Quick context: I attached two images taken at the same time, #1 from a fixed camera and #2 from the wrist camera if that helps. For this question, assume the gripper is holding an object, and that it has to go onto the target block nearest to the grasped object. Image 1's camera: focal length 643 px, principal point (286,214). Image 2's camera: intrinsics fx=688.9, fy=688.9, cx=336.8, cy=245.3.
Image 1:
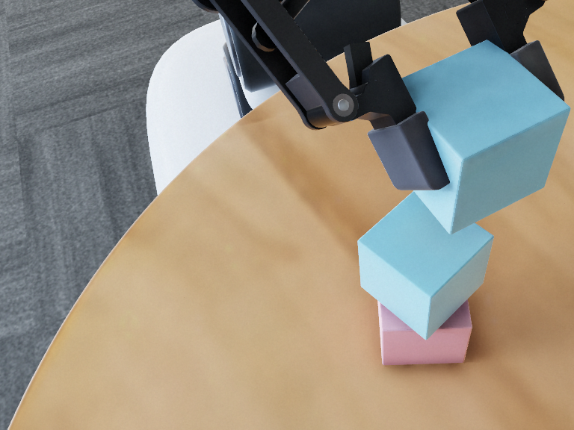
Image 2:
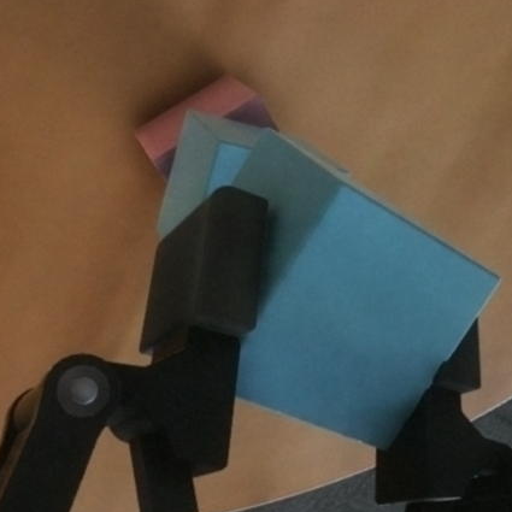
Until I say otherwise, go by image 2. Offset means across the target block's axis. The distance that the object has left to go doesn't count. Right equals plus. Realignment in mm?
5.2 mm
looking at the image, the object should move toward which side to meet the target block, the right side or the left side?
the right side
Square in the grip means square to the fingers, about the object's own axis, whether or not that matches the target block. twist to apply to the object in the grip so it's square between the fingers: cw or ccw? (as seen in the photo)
ccw
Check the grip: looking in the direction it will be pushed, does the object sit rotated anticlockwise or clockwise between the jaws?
It sits rotated clockwise between the jaws.
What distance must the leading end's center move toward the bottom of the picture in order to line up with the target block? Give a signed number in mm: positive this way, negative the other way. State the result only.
7.9
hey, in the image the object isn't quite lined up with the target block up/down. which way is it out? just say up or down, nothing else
up
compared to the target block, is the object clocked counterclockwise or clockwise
clockwise
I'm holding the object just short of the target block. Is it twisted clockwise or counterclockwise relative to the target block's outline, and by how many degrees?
Clockwise, 16 degrees.
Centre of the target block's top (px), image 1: (425,238)
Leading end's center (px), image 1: (464,174)
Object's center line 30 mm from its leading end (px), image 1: (477,94)
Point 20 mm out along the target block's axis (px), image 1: (428,199)
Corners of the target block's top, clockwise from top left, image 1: (356,240), (419,184), (495,235), (431,299)
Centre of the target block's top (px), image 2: (268,224)
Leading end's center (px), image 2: (290,246)
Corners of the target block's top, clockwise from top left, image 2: (218,139), (352,171), (310,298), (179,280)
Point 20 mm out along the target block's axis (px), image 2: (301,262)
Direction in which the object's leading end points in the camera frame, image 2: [-0.38, -0.36, 0.85]
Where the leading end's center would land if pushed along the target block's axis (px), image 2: (241,192)
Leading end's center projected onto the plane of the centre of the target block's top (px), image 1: (455,233)
